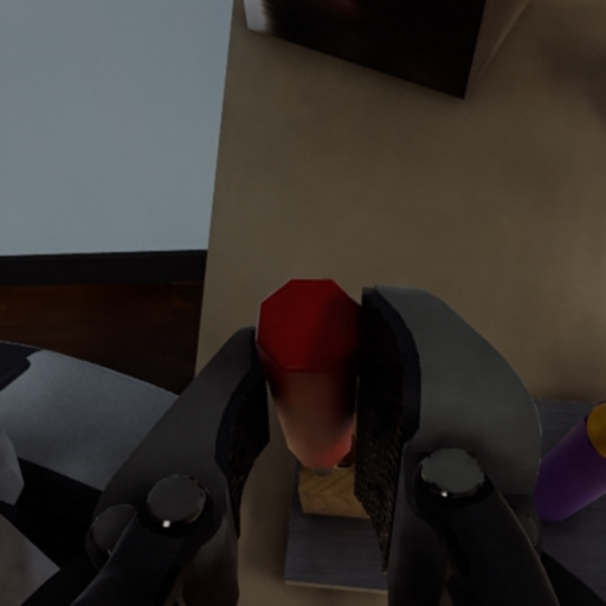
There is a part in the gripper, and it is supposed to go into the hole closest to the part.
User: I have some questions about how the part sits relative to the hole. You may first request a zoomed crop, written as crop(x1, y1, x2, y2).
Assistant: crop(250, 360, 400, 510)
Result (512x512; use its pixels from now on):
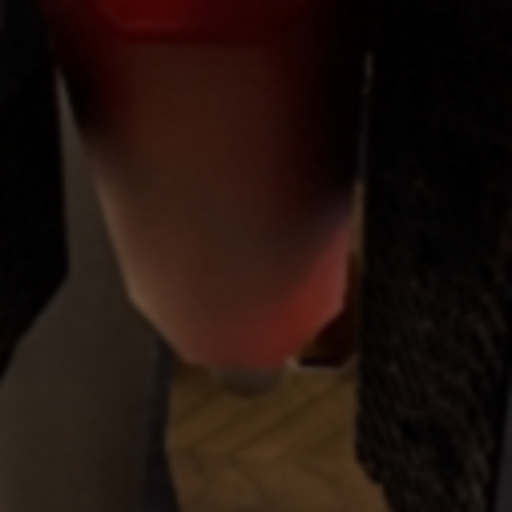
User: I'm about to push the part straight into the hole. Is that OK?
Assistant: No. Tilt the part's upper end 5° away from the camera, pivoting on its lower end. Shift the part 8 mm right and 5 mm away from the camera. Then slide it straight in.
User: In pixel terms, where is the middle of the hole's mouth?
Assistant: (321, 314)
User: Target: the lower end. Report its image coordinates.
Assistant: (247, 357)
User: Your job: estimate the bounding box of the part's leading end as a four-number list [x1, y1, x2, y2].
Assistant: [207, 315, 288, 398]
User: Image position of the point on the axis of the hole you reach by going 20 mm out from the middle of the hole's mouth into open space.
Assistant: (323, 251)
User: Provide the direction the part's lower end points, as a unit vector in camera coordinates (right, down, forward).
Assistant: [0.05, 0.45, 0.89]
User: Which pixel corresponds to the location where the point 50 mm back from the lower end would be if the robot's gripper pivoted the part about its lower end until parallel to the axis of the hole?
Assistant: (235, 183)
